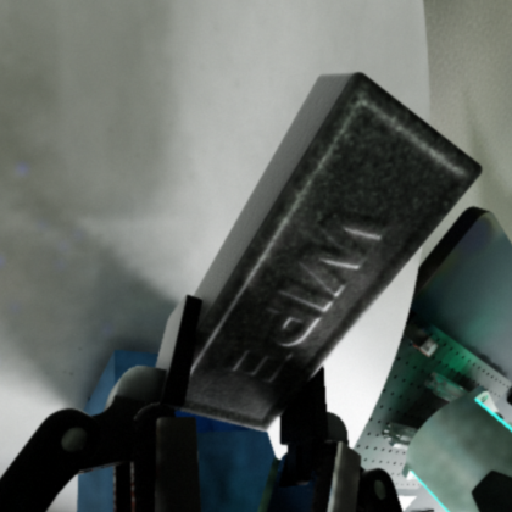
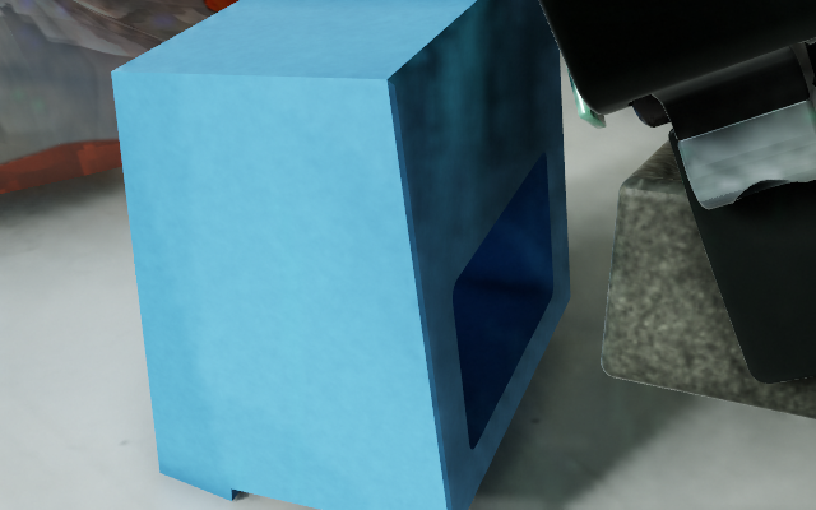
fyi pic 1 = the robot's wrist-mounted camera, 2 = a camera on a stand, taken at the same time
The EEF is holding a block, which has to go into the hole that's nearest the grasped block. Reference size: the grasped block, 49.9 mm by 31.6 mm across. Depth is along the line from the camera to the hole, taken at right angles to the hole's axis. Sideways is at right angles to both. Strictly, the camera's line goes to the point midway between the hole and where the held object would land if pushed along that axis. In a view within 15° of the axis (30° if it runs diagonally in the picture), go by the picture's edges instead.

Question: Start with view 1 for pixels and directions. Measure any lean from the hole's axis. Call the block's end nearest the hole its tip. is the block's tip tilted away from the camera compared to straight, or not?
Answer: no
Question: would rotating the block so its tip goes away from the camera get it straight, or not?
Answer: yes
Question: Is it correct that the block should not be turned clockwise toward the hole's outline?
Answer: Yes
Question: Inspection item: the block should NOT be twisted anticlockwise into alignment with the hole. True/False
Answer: False
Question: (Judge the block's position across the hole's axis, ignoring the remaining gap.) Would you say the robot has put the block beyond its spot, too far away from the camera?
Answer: No
